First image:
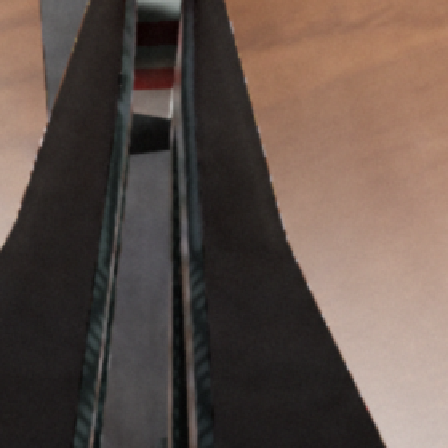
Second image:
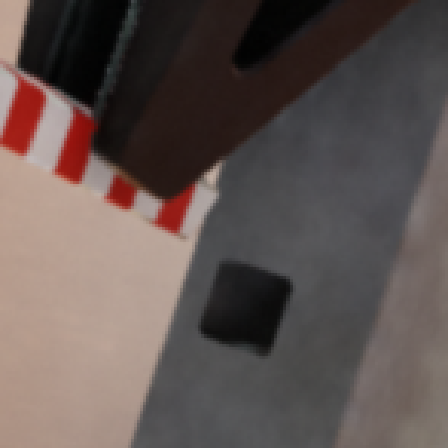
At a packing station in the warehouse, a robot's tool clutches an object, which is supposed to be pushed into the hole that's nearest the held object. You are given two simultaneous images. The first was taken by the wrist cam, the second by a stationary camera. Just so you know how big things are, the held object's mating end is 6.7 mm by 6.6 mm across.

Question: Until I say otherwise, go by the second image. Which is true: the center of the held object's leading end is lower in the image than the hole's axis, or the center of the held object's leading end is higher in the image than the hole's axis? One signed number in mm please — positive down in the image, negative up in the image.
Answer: -9.7
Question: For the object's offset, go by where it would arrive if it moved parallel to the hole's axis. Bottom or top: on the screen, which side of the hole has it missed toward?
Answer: top
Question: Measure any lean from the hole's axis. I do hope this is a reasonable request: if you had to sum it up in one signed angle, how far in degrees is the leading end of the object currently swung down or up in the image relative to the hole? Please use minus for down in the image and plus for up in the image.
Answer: -7°
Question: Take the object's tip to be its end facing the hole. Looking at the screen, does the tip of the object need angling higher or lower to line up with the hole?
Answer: Higher
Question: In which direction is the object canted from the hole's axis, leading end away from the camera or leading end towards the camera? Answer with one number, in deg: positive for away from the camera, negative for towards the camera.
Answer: -4
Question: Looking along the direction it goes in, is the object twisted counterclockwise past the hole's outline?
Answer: No.
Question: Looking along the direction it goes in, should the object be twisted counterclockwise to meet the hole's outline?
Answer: Yes.
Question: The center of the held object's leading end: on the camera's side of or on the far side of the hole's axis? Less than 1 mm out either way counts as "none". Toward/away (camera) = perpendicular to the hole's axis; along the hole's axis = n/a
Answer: none
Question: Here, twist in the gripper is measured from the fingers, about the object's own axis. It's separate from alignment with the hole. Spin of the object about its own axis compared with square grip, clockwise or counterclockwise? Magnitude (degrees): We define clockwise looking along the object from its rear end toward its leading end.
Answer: 8 degrees clockwise
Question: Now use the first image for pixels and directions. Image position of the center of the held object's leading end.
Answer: (151, 94)
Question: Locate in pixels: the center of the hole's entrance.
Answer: (151, 125)
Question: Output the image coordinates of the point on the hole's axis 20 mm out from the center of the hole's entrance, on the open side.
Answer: (142, 50)
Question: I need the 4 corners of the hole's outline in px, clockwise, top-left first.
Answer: (117, 103), (178, 95), (186, 148), (123, 155)
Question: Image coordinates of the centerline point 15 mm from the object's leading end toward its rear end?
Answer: (155, 37)
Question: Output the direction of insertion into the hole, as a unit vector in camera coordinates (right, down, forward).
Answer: [0.09, 0.57, 0.82]
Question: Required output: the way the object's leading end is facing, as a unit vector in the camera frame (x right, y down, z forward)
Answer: [-0.01, 0.48, 0.88]
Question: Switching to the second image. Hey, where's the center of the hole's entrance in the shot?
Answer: (245, 307)
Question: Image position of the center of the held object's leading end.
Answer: (184, 201)
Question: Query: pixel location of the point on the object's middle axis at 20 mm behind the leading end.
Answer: (97, 154)
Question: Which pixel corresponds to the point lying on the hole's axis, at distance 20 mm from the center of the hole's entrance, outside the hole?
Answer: (174, 292)
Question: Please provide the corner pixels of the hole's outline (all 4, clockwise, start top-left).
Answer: (222, 255), (294, 280), (268, 359), (197, 333)
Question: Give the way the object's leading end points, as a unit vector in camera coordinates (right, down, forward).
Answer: [0.39, 0.21, 0.90]
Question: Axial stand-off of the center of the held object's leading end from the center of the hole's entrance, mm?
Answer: 23.9 mm
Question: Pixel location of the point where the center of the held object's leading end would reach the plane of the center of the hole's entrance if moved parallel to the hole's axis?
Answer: (269, 224)
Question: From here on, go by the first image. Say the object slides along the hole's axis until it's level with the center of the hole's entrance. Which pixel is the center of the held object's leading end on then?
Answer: (161, 181)
